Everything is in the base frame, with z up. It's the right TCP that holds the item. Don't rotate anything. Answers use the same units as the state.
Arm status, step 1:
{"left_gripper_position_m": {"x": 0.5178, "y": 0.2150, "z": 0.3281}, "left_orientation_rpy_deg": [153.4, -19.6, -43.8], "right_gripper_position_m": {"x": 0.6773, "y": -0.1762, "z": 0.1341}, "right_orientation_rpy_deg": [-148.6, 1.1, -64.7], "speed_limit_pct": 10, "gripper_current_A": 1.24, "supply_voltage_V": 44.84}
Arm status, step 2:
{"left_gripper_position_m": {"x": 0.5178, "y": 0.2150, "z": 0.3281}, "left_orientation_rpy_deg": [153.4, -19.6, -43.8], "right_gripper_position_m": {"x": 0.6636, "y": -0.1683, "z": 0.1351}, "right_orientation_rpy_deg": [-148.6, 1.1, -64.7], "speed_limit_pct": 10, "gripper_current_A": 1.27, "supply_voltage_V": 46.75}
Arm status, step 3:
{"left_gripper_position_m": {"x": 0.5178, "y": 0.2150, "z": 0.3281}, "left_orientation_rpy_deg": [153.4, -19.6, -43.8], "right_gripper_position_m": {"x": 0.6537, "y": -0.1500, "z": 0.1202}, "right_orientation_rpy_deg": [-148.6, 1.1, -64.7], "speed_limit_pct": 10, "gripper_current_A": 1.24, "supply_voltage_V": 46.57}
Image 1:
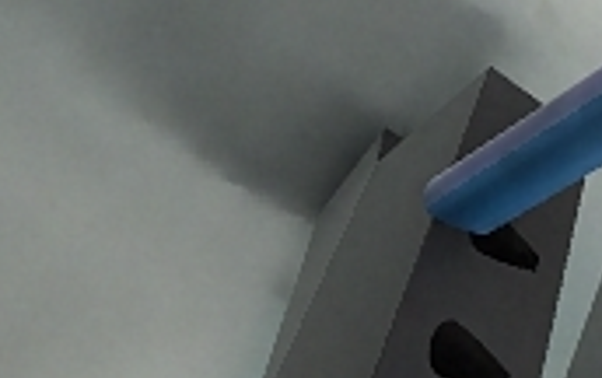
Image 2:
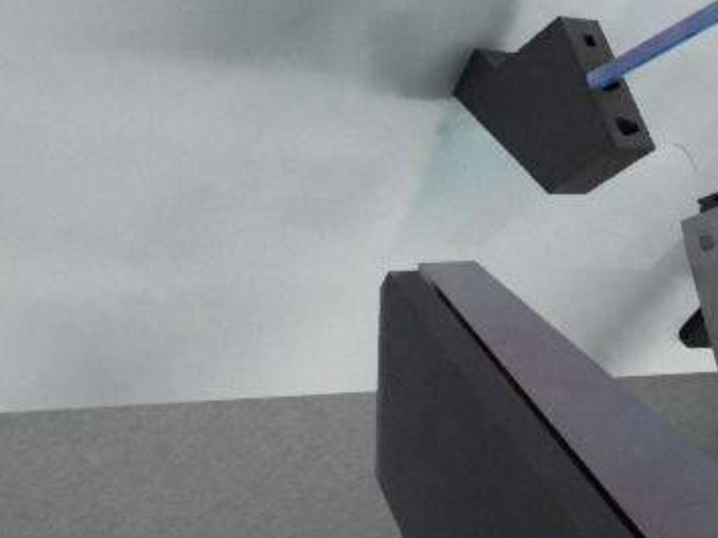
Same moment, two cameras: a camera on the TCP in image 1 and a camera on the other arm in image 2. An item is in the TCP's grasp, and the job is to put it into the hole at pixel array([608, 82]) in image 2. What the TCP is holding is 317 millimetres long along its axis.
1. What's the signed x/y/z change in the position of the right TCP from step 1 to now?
{"x": -0.0236, "y": 0.0262, "z": -0.0139}
